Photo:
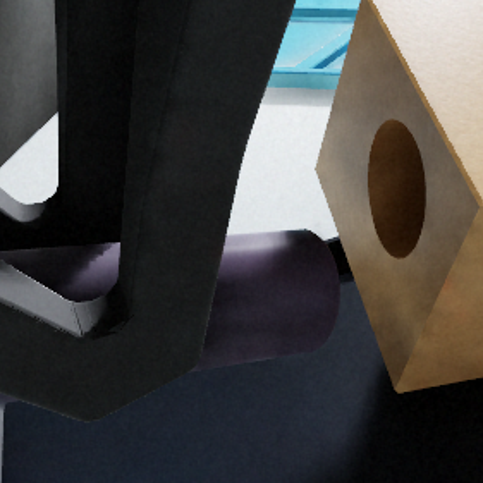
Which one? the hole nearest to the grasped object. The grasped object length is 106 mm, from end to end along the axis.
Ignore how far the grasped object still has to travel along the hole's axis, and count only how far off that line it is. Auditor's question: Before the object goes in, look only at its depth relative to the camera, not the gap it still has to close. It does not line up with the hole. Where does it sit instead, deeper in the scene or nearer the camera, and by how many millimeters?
Deeper in the scene, 4 mm

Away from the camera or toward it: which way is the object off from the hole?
away

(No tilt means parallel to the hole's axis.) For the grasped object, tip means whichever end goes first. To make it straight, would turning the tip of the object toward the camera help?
Yes

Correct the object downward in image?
No
